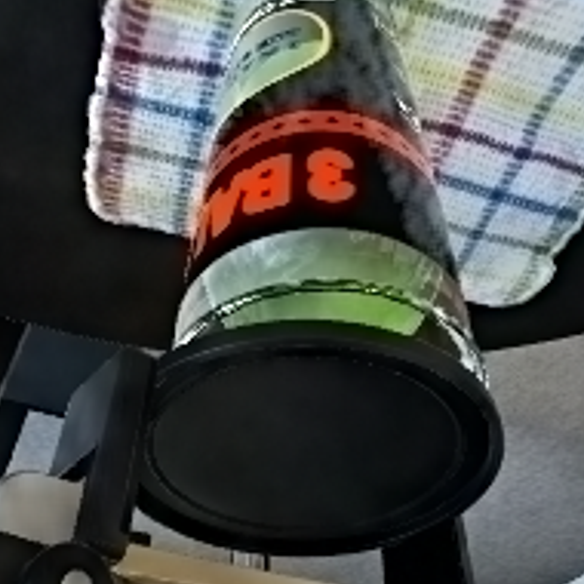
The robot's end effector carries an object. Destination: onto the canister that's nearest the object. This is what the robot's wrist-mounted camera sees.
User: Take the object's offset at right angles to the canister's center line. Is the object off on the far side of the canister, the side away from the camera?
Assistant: No
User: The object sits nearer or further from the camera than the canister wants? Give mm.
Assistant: Nearer, 3 mm.
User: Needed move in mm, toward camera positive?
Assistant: -3 mm
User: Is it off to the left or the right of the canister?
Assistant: left
